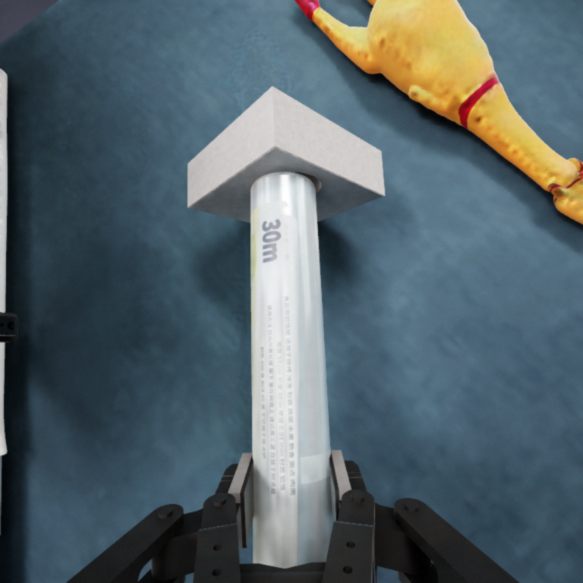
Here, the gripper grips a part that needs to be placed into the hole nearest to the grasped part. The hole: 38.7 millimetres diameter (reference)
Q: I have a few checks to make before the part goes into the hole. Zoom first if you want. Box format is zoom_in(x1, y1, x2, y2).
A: zoom_in(80, 70, 420, 410)
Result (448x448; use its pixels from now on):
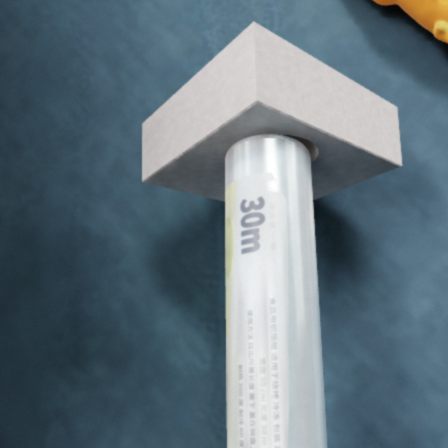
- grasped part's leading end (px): (267, 155)
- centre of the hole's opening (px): (275, 155)
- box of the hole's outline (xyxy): [233, 134, 318, 172]
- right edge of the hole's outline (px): (318, 153)
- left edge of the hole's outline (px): (232, 157)
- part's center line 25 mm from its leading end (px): (269, 207)
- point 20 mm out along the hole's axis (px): (277, 197)
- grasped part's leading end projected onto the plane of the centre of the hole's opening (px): (267, 152)
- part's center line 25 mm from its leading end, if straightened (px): (269, 209)

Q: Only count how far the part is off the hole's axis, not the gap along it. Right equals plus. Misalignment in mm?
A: -3.5 mm

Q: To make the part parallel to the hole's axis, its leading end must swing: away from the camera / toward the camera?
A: toward

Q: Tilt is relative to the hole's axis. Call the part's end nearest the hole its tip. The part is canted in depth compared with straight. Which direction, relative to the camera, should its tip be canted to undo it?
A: Toward the camera

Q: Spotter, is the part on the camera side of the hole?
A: Yes

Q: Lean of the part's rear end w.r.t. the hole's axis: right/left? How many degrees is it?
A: left, 0.4 degrees

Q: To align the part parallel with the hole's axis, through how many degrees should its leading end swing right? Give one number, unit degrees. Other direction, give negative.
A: -0.4
